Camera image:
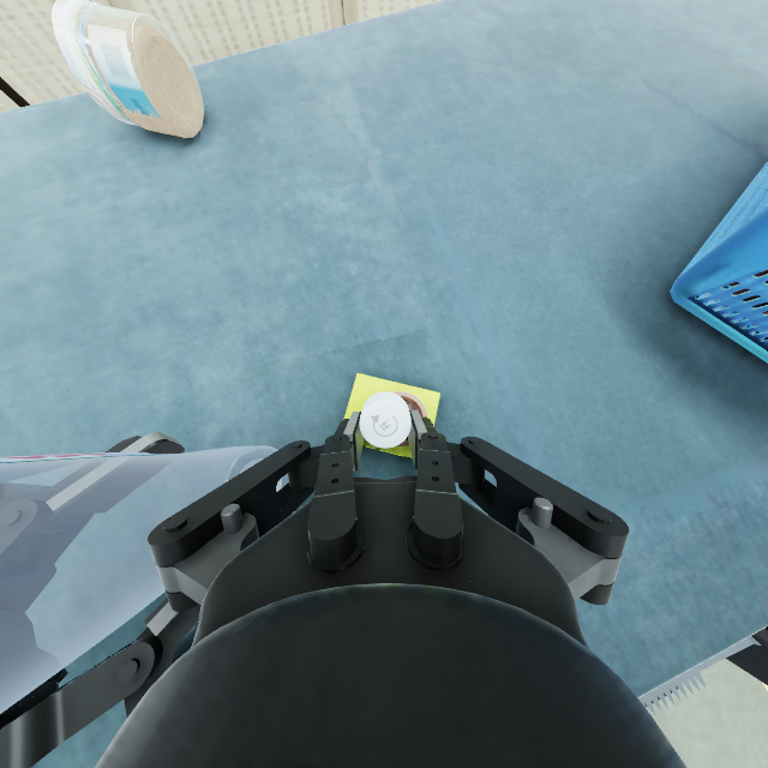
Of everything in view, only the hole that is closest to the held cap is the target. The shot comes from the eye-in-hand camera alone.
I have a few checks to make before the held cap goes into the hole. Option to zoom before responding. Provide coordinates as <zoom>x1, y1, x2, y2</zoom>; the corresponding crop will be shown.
<zoom>330, 350, 460, 480</zoom>
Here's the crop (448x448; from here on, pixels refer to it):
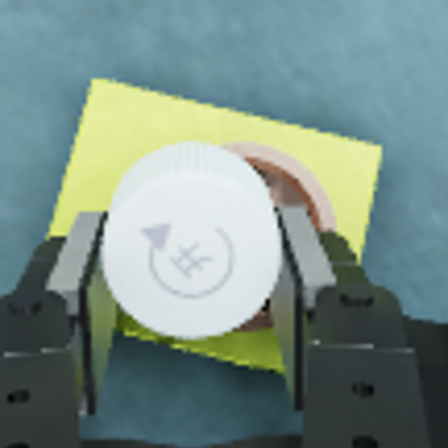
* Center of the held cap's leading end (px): [191, 220]
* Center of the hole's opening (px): [243, 234]
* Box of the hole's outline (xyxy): [165, 157, 321, 315]
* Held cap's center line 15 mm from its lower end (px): [191, 250]
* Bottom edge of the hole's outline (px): [244, 315]
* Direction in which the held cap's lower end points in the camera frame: [0.01, -0.22, 0.97]
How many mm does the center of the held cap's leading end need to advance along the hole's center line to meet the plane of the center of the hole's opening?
Unclear from nearly end-on: about 7 to 25 mm. A side view would settle it.
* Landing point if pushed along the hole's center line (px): [191, 226]
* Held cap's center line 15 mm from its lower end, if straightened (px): [191, 212]
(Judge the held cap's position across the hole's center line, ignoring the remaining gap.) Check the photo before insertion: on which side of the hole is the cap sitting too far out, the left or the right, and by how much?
The left, 10.8 mm
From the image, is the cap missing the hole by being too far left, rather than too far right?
Yes
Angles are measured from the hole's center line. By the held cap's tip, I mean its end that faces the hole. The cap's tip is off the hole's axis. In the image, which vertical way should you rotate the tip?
Down
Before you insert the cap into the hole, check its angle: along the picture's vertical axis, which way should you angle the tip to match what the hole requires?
Down
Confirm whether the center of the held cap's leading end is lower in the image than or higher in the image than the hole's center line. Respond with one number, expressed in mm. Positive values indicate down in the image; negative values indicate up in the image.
-1.7
